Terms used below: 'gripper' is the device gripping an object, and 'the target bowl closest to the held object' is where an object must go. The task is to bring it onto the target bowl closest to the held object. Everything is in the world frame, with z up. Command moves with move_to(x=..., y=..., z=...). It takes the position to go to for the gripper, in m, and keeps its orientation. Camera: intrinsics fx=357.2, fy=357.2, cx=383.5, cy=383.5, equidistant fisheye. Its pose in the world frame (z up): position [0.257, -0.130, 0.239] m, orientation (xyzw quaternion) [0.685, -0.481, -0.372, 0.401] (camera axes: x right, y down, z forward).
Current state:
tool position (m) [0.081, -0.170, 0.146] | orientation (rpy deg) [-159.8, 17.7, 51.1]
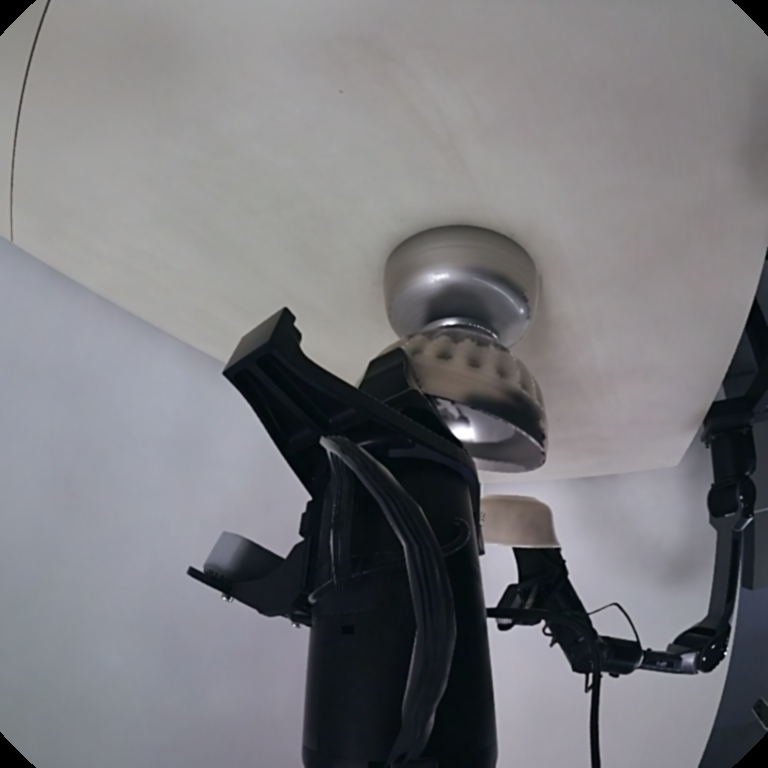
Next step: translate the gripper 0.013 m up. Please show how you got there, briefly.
Now at [0.081, -0.170, 0.146]
Move by [0.000, 0.000, 0.013]
x: 0.081 + 0.000 = 0.081
y: -0.170 + 0.000 = -0.170
z: 0.146 + 0.013 = 0.159
Final answer: move_to(x=0.081, y=-0.170, z=0.159)
